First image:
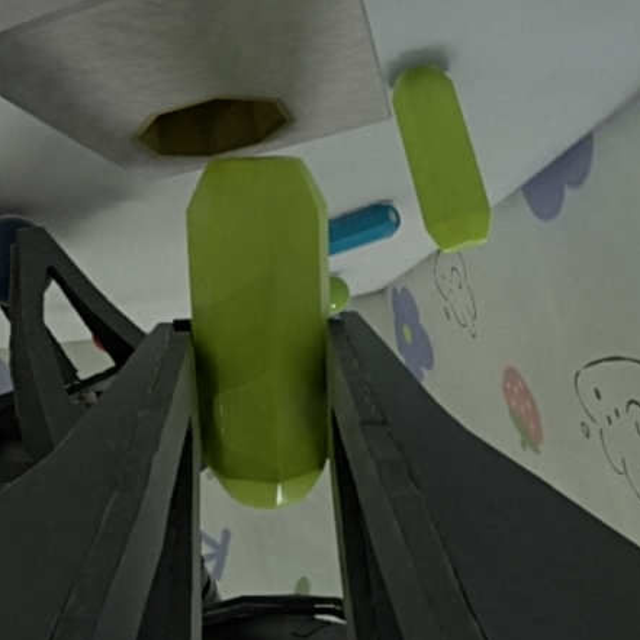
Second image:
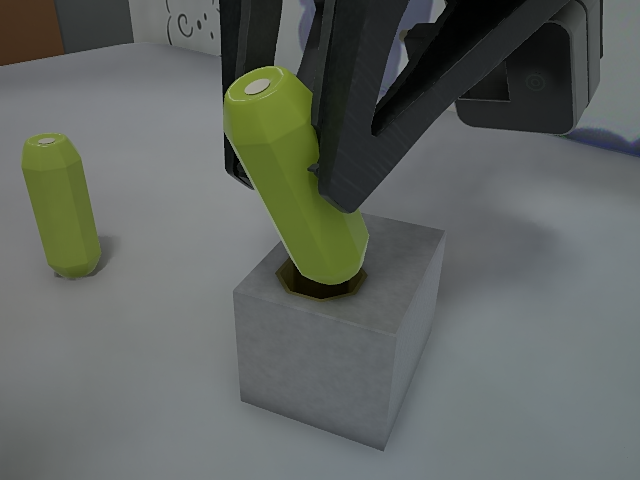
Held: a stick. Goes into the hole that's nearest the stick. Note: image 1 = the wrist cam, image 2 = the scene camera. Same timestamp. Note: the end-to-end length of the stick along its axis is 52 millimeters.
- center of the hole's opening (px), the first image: (213, 130)
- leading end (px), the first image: (255, 158)
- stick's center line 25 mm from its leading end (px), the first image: (262, 330)
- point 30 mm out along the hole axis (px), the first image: (250, 343)
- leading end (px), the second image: (337, 265)
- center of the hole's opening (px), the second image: (321, 274)
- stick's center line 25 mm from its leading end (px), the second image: (304, 190)
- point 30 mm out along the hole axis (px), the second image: (324, 167)
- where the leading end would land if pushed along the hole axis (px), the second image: (337, 281)
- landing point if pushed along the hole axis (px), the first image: (249, 124)
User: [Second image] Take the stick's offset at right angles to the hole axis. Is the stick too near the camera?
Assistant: Yes
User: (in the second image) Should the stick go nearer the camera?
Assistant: No
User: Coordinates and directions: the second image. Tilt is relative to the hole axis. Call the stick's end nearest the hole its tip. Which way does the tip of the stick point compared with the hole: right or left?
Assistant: Right
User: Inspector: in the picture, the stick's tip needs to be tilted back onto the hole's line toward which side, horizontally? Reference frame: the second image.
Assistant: Left
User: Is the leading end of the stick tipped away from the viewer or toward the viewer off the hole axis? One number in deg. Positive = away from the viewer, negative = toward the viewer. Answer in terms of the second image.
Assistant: 13
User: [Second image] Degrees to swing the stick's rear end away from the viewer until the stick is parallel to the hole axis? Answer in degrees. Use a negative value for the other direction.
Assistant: 13
